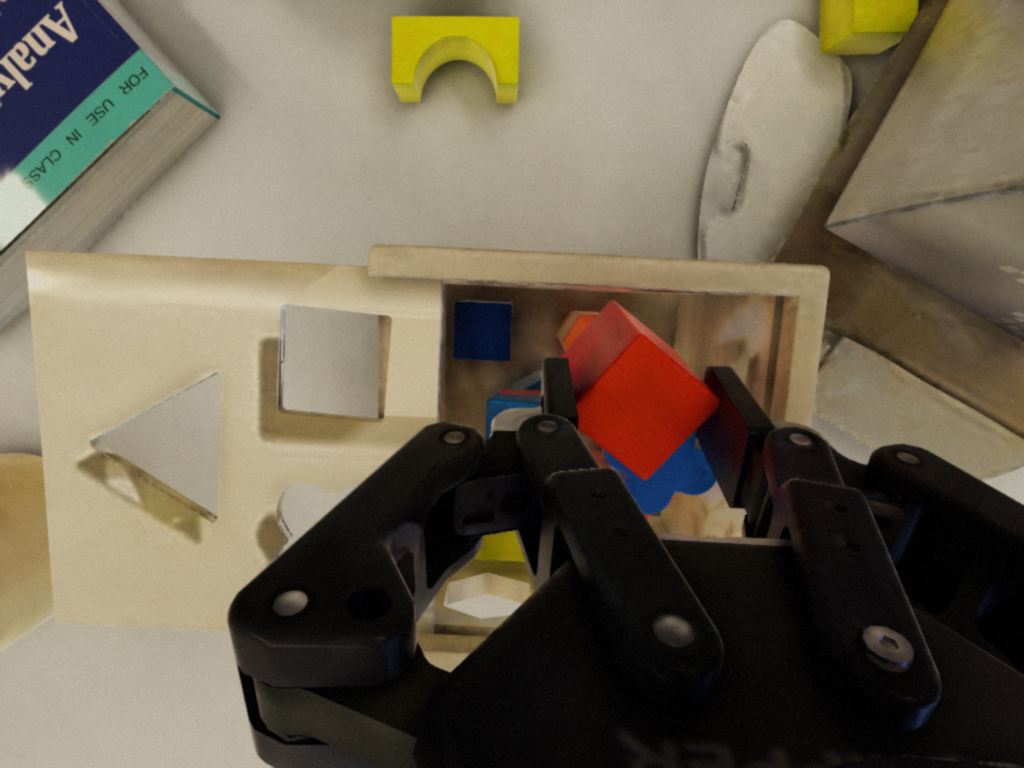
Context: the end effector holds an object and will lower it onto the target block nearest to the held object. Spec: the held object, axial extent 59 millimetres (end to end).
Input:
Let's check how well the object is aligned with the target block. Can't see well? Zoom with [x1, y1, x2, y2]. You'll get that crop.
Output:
[550, 250, 710, 410]
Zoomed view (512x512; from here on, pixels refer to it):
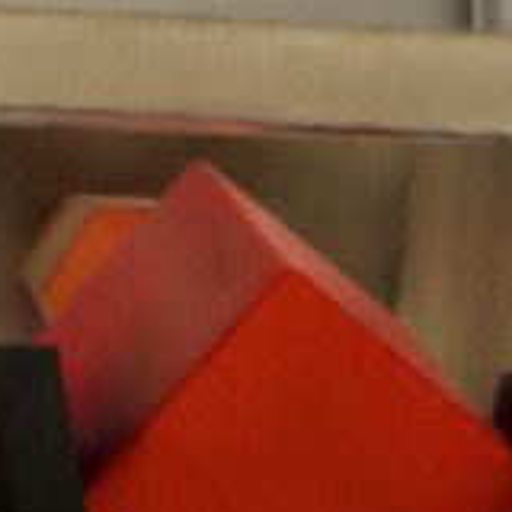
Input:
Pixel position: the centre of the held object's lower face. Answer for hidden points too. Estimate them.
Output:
(207, 339)
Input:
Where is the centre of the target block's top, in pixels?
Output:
(145, 298)
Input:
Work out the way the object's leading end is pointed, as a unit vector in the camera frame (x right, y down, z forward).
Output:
[0.02, -0.28, 0.96]
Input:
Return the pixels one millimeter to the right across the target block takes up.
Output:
7.4
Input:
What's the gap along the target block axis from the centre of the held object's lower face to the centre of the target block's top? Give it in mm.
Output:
Unclear when looking along the axis: probably 46 to 74 mm. A look from the side would settle it.
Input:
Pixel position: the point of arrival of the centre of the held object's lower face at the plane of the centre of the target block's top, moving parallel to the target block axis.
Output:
(144, 297)
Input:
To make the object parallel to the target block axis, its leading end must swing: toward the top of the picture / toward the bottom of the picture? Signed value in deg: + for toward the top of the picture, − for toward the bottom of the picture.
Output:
-7
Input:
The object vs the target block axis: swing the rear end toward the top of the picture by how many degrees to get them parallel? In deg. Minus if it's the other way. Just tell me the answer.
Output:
+7
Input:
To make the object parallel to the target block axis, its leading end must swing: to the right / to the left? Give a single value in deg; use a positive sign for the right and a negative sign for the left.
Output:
-1
